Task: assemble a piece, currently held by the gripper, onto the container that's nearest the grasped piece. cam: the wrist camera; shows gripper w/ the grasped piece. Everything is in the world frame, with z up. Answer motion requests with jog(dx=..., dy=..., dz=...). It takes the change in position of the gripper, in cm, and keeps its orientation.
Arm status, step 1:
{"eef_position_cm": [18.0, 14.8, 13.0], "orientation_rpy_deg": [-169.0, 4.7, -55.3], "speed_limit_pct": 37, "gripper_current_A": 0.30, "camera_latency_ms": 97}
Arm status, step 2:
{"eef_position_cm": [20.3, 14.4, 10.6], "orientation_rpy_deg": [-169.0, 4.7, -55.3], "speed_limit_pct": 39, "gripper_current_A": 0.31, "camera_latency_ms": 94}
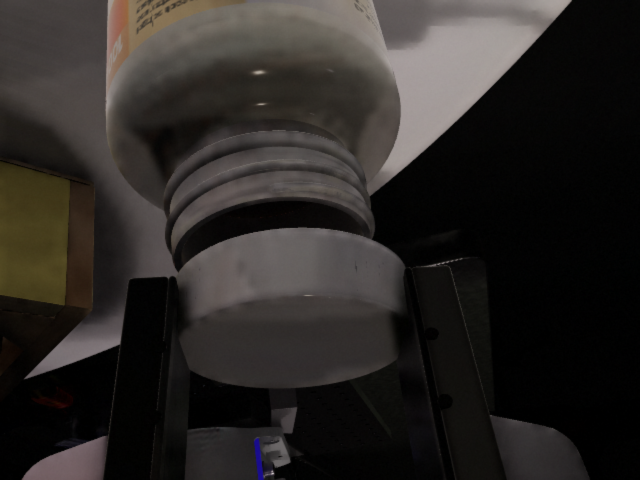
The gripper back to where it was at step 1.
jog(dx=-2.3, dy=0.4, dz=2.4)
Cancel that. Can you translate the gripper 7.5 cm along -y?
jog(dx=0.0, dy=-7.5, dz=0.0)
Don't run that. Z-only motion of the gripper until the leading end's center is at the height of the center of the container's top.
jog(dx=0.0, dy=0.0, dz=-0.6)
